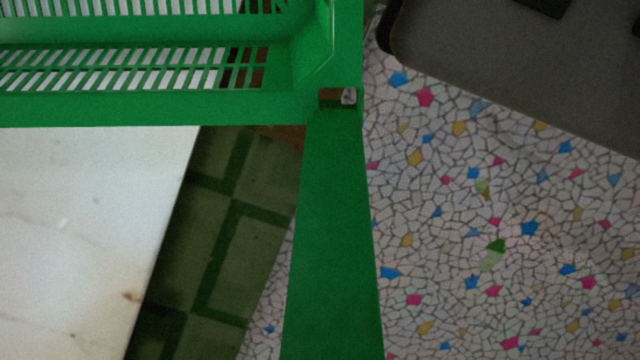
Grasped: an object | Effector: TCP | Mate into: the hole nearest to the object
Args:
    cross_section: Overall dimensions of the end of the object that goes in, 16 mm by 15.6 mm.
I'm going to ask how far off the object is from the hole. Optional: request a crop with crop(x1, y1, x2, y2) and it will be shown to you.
crop(260, 70, 430, 240)
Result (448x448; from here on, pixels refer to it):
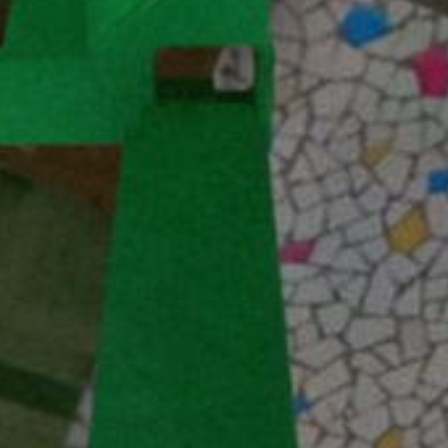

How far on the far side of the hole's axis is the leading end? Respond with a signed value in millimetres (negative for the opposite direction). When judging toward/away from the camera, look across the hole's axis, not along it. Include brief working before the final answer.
Leading end at [197, 154], hole at [208, 98]
Gap along the axis ≈ 10.9 mm
Pushed straight in, it lands at [196, 126]
Its miss has a component of 27.4 px away from the camera
Scale that way ≈ 6.34 px/mm
Offset = 27.4 / 6.34 = 4.3 mm
Answer: 4.3

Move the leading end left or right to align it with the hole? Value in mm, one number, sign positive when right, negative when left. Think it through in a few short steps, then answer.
Leading end at [197, 154], hole at [208, 98]
Gap along the axis ≈ 10.9 mm
Pushed straight in, it lands at [196, 126]
Its miss has a component of 13.9 px left
Scale that way ≈ 6.73 px/mm
Offset = 13.9 / 6.73 = 2.1 mm
Answer: 2.1

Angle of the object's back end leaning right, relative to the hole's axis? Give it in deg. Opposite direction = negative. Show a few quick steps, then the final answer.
Leading end at [197, 154]
50 mm back along its center line: [197, 322]
If it were straight, that would be at [205, 319]
The difference has a component of 8.4 px left
At about 8.74 px/mm, that's 8.4 / 8.74 = 1.0 mm
Its back end leans asin(1.0 / 50) = 1° that way, so its leading end points right
Answer: -1

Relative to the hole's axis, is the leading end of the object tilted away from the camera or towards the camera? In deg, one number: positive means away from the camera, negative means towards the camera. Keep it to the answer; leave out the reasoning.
0

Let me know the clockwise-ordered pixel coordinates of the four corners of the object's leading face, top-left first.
[141, 104], [252, 101], [252, 202], [145, 205]

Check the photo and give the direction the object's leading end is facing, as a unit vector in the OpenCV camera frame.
[0.02, -0.46, 0.89]

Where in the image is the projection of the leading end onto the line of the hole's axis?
[210, 125]
